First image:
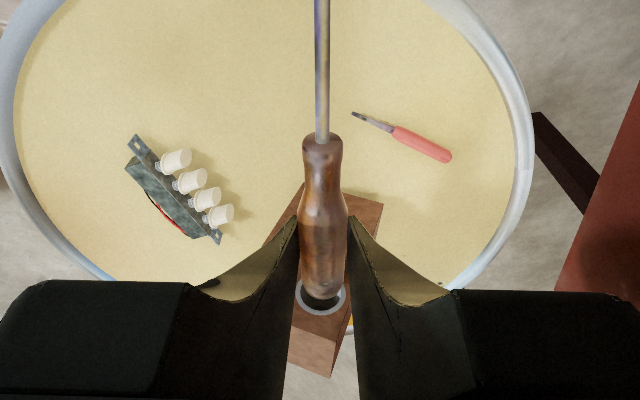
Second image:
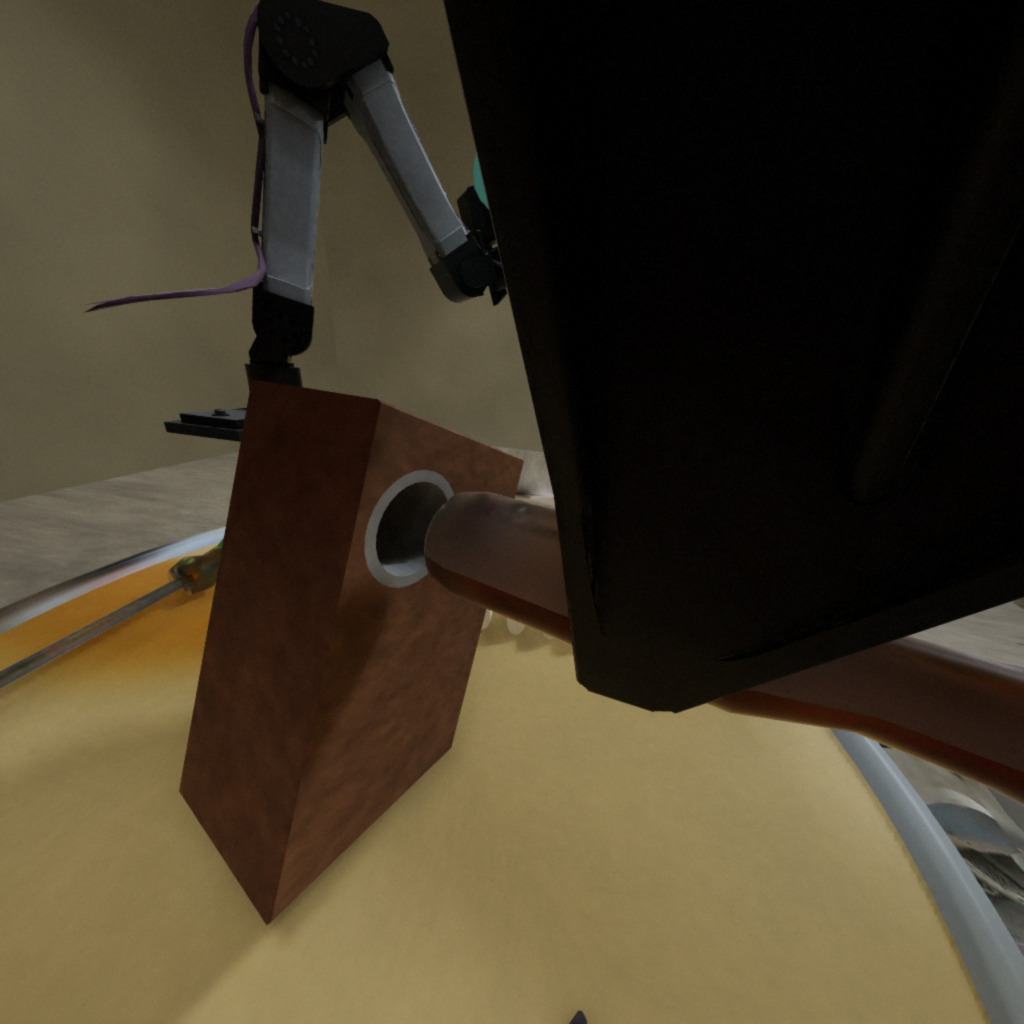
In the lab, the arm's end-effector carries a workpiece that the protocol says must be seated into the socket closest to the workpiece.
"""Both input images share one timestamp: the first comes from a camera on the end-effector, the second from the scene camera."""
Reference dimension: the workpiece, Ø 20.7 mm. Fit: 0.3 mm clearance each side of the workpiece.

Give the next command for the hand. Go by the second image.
Swing the workpiece's back end 3° closer to the camera, pivoting on its leading end. Move the workpiece 1.4 mm down in the image and 1.7 mm farther from the camera. Then slide it straight in.
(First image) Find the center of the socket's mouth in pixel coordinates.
(320, 292)
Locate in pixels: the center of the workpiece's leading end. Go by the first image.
(322, 285)
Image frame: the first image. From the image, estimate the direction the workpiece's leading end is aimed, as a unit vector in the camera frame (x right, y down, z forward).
[0.01, 0.75, 0.67]
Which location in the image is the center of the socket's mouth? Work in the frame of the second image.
(417, 529)
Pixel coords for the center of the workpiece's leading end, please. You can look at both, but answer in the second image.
(449, 534)
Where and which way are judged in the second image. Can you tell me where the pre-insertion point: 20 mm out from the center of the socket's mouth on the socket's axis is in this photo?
(493, 558)
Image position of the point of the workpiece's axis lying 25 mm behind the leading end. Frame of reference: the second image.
(566, 575)
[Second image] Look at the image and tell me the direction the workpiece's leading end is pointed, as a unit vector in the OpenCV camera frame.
[-0.88, -0.25, 0.40]
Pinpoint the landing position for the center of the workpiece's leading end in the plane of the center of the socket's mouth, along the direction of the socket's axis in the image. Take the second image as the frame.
(414, 521)
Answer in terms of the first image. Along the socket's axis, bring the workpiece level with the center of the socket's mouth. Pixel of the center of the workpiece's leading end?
(321, 295)
